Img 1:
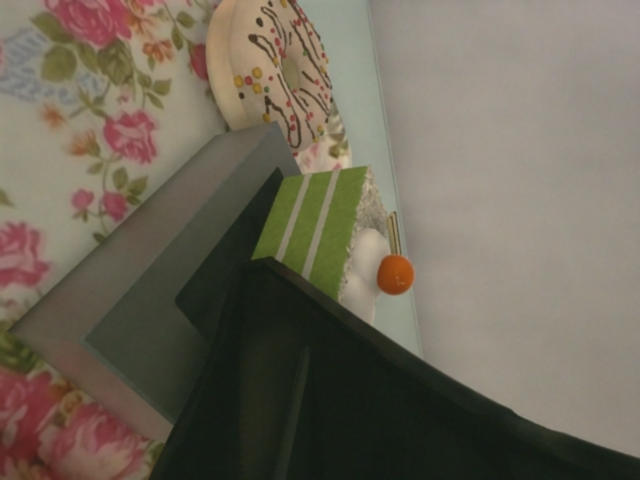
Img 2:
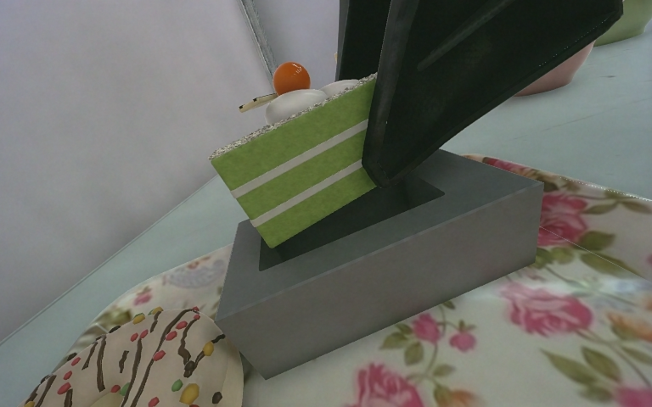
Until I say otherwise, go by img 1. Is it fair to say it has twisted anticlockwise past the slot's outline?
Yes
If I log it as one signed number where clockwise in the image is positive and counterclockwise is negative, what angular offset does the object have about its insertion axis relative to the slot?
-10°
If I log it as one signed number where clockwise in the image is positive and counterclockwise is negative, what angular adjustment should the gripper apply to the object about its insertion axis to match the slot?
10°
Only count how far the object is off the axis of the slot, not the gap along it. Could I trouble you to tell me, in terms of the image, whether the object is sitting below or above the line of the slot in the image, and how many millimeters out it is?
Below, 5 mm
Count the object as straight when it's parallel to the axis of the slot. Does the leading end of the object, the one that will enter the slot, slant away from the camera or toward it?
toward
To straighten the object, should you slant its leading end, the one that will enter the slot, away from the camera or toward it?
away
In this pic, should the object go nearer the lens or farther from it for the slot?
Nearer
